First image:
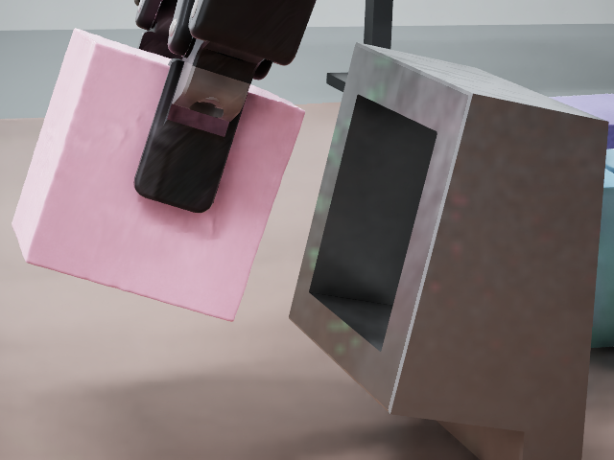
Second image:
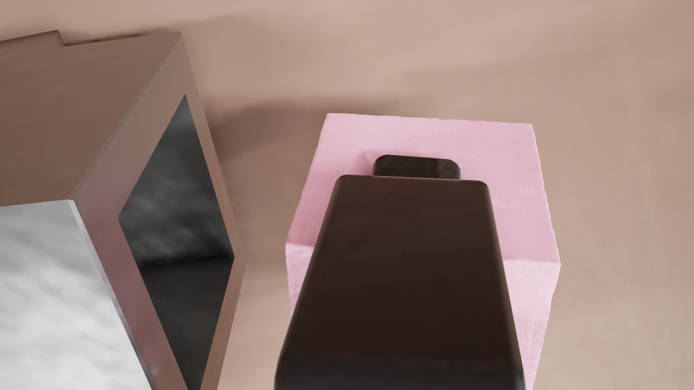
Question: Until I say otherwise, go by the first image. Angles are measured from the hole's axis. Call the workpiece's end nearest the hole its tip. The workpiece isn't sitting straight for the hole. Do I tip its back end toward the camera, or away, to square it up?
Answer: Toward

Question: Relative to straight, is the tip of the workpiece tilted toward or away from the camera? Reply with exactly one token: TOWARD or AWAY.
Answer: TOWARD

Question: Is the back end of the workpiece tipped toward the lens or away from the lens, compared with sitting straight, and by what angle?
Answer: Away from the lens, 6°

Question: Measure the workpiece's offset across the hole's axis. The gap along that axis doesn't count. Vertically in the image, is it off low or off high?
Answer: Low

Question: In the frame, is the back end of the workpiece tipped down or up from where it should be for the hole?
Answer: up

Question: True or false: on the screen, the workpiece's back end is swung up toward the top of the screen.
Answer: True

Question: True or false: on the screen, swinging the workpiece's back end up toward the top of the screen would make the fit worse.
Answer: True

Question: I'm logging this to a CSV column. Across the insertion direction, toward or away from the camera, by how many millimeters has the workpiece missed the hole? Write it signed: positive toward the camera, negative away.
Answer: -11.8

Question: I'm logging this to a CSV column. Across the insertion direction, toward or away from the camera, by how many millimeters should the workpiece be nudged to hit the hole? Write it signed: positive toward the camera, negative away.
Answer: 11.8
